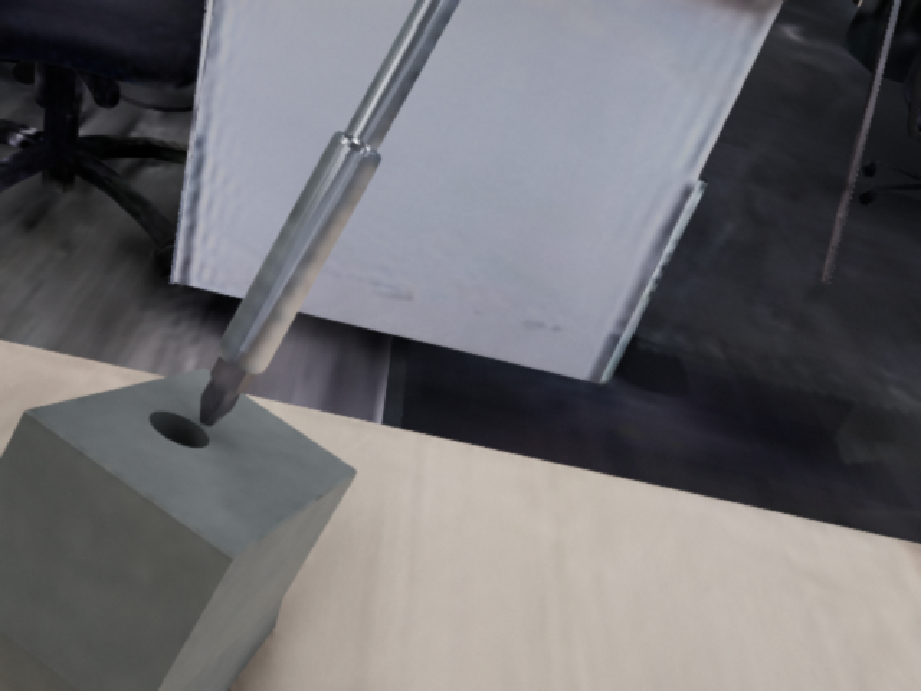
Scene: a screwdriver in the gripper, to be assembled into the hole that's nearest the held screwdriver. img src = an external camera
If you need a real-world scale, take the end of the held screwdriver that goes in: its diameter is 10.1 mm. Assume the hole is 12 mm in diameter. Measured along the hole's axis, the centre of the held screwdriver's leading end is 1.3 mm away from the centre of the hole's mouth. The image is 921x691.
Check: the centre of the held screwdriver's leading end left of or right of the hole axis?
right
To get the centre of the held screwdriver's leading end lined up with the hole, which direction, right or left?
left
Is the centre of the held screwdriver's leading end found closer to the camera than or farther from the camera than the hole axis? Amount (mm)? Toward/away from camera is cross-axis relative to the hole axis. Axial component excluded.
4.8 mm farther
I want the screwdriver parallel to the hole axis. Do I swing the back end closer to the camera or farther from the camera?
closer
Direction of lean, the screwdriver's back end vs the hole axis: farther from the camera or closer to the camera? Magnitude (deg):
5.3 deg farther
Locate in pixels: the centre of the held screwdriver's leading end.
x=205, y=423
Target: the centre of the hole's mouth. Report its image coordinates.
x=179, y=429
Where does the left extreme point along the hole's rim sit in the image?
x=149, y=414
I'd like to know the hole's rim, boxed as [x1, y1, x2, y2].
[149, 411, 209, 448]
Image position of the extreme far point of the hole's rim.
x=186, y=418
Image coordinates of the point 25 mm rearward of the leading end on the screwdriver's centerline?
x=267, y=311
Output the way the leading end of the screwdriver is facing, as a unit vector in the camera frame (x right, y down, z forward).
[-0.50, 0.86, 0.10]
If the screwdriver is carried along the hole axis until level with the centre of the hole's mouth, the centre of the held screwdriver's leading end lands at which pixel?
x=202, y=428
